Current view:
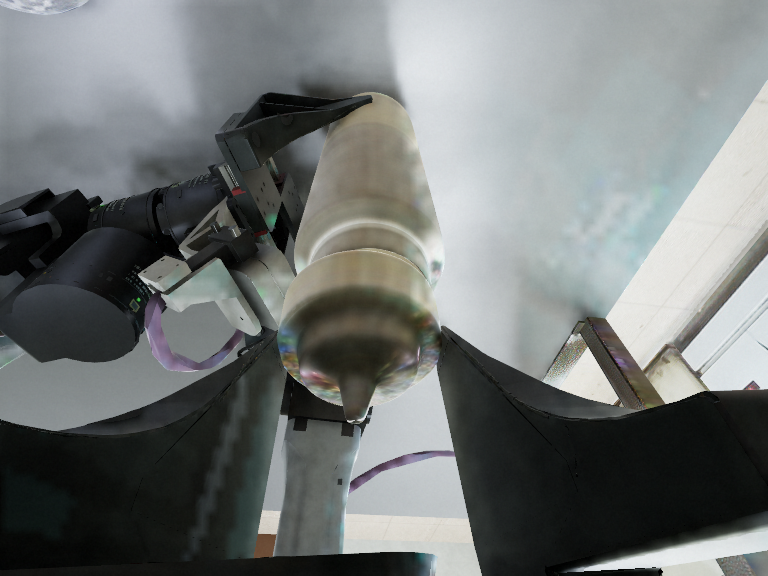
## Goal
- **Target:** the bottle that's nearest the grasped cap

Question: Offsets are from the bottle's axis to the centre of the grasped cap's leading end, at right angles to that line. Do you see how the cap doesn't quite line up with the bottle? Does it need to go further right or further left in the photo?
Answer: It needs to go further right.
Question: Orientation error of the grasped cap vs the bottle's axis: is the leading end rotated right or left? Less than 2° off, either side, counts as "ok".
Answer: ok
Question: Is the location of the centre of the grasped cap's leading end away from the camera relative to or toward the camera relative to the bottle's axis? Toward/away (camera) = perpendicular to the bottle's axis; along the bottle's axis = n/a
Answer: Toward
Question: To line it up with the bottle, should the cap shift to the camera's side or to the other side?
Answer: the other side
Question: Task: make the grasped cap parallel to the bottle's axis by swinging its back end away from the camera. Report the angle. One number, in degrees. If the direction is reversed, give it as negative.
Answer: 0
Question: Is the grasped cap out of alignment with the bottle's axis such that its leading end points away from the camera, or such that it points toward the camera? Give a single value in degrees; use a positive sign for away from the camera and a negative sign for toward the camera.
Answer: 0
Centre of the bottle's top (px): (369, 299)
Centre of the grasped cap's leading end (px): (360, 312)
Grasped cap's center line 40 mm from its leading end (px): (360, 398)
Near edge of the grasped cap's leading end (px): (361, 248)
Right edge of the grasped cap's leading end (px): (435, 312)
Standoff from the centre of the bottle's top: 11 mm
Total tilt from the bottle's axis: 1°
